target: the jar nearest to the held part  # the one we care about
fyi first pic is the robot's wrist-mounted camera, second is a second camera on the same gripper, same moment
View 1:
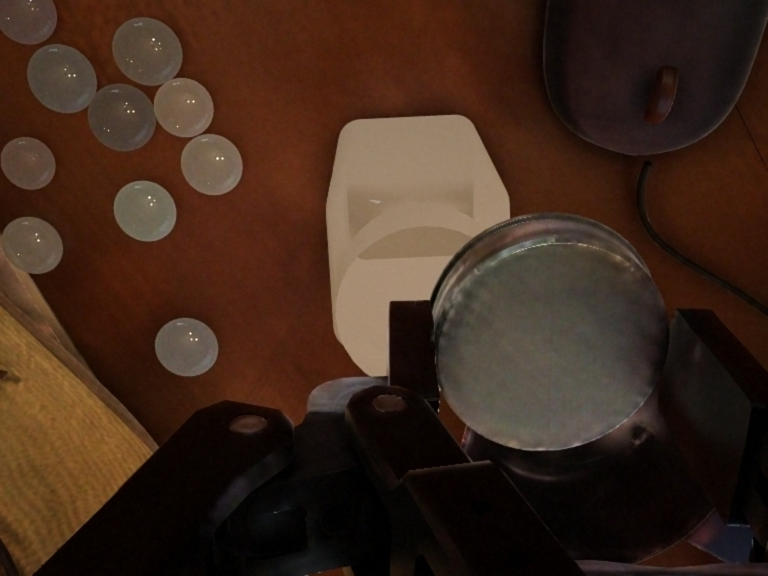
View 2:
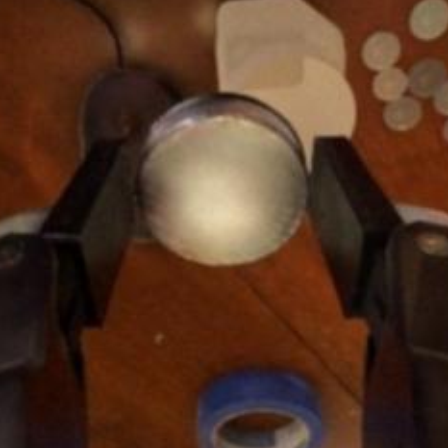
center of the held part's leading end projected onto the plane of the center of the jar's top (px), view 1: (524, 285)
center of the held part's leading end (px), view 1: (540, 323)
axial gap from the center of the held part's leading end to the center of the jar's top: 18.6 mm
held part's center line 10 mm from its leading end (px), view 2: (222, 193)
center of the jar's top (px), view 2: (291, 122)
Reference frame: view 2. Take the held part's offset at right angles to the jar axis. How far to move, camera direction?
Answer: 3.0 mm toward the camera.
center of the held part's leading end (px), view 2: (222, 173)
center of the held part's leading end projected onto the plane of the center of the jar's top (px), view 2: (223, 143)
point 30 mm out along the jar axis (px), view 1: (434, 381)
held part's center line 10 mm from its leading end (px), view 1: (550, 347)
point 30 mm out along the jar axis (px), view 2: (310, 171)
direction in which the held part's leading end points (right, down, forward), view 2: [-0.01, -0.48, 0.88]
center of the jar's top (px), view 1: (425, 312)
